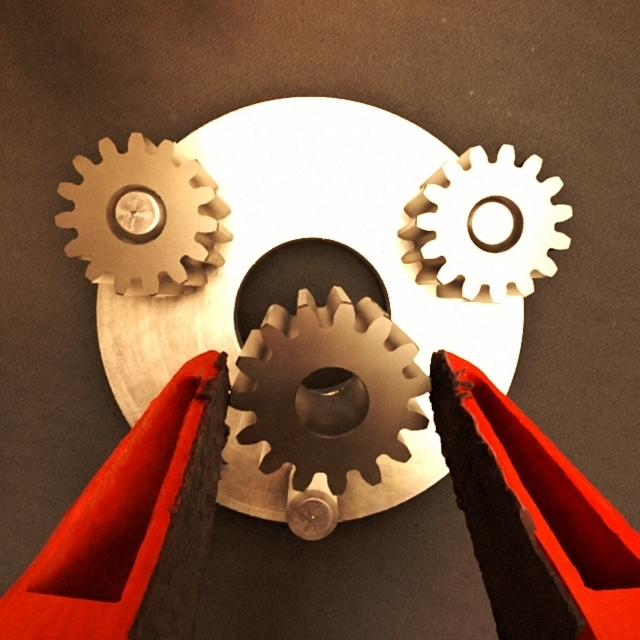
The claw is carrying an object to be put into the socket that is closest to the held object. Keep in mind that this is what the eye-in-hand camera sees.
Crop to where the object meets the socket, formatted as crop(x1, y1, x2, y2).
crop(160, 160, 530, 530)
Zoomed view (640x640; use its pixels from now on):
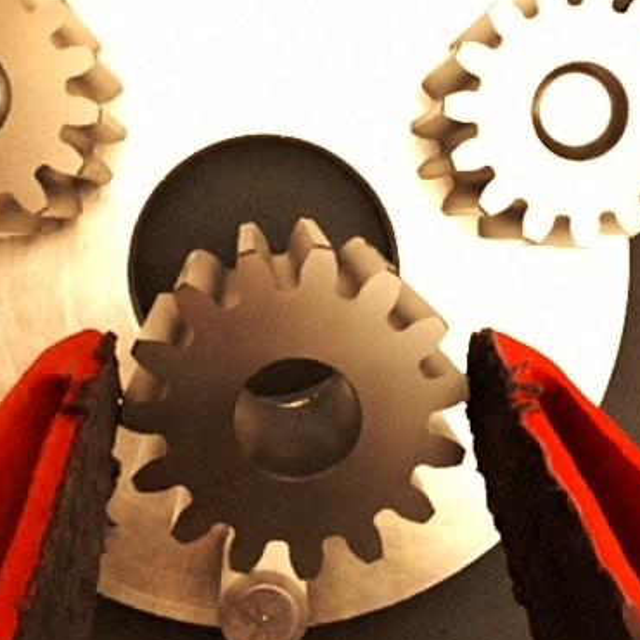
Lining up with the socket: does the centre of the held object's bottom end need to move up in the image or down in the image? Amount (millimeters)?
11.7 mm up
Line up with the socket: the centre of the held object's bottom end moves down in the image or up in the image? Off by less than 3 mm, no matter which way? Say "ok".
up
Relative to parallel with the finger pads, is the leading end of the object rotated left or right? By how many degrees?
0.2° right
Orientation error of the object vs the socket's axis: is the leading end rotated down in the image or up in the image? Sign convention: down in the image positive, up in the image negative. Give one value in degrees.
-7.5
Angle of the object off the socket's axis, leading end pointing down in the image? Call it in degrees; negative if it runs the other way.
-7.5
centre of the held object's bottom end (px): [286, 358]
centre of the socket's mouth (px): [264, 270]
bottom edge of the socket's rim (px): [264, 406]
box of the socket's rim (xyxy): [128, 133, 399, 404]
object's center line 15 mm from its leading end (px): [291, 391]
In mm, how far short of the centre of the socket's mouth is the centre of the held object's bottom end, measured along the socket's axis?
Unclear when looking along the axis: roughly 22 to 38 mm. A look from the side would settle it.
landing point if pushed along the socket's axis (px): [279, 333]
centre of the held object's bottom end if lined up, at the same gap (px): [267, 280]
